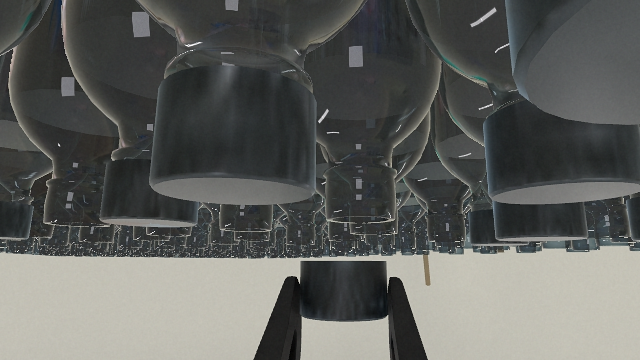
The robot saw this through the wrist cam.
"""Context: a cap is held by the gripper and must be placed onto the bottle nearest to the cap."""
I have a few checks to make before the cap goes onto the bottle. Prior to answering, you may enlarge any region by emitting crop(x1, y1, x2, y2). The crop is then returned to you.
crop(230, 140, 450, 360)
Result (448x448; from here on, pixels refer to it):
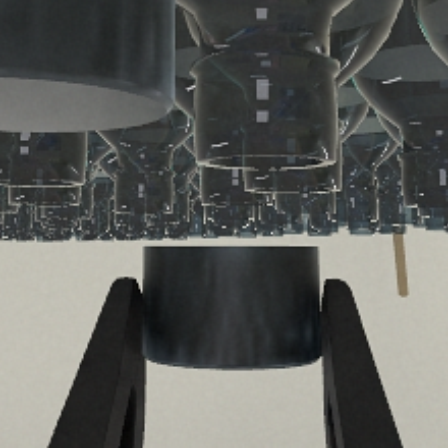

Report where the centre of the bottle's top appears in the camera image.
(265, 162)

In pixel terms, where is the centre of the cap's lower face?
(230, 246)

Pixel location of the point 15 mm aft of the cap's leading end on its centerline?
(231, 344)

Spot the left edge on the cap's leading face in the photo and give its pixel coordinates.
(143, 246)

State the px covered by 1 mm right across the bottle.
5.7

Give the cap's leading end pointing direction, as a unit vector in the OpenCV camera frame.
[0.00, -0.98, 0.21]

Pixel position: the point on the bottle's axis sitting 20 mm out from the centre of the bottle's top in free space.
(266, 280)

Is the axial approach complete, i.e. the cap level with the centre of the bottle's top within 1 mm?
No

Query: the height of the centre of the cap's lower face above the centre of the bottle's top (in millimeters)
14.4 mm

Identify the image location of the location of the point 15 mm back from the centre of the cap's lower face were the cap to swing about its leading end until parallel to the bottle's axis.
(230, 344)

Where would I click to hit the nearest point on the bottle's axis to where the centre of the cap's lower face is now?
(266, 247)

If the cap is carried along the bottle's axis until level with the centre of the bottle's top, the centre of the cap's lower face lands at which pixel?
(230, 156)

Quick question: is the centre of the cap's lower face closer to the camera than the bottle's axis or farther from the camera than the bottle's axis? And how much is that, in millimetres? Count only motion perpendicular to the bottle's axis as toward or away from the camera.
Can't tell exactly from this view: probably between 17.0 mm closer and 3.0 mm closer. I'd look again from closer, or from another side.

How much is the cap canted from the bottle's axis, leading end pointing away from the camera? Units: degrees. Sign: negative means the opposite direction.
0
